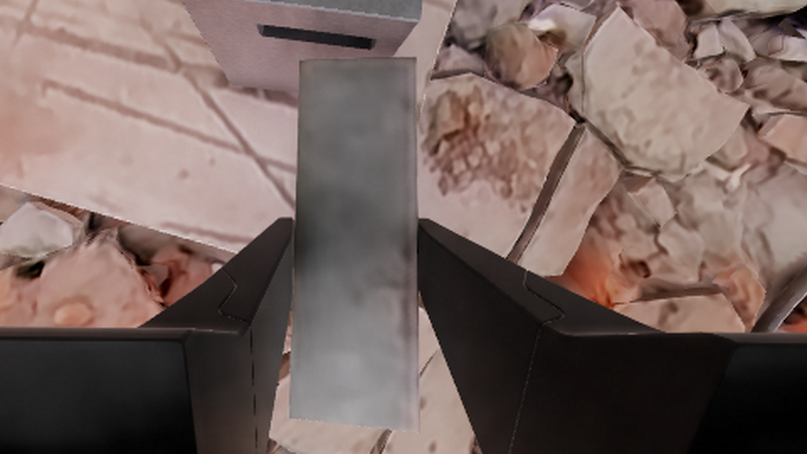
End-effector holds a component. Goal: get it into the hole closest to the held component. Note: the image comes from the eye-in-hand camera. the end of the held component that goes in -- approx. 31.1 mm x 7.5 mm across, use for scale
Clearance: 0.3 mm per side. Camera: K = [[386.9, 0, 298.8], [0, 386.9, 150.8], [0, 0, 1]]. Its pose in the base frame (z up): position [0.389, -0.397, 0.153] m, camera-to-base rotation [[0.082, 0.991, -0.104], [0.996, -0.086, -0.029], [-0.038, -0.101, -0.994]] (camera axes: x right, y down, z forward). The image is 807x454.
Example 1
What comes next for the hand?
Swing the component's rear end 6° left and 6° closer to the camera, pivoting on its leading end. Turn it 11° clockwise, as seen from its rear end. Move the component 12 mm left and 3 mm closer to the camera. Then push it straight in.
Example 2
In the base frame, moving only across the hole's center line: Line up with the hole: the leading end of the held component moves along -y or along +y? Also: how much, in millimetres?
-y, 11 mm
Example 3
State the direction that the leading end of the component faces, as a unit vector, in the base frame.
[-0.99, 0.09, 0.10]
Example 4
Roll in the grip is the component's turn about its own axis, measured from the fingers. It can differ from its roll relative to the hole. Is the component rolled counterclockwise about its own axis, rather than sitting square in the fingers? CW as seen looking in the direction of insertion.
Yes
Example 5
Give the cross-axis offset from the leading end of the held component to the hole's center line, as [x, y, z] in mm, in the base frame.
[-2.4, -11.3, 2.6]
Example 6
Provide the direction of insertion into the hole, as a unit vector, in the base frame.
[-0.98, 0.20, 0.00]
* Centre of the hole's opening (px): [316, 37]
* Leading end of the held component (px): [357, 59]
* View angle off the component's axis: 77°
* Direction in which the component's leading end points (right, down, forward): [0.01, -1.00, 0.00]
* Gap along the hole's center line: 4 mm
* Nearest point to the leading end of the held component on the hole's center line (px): [314, 51]
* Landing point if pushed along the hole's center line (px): [358, 45]
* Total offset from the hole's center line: 12 mm
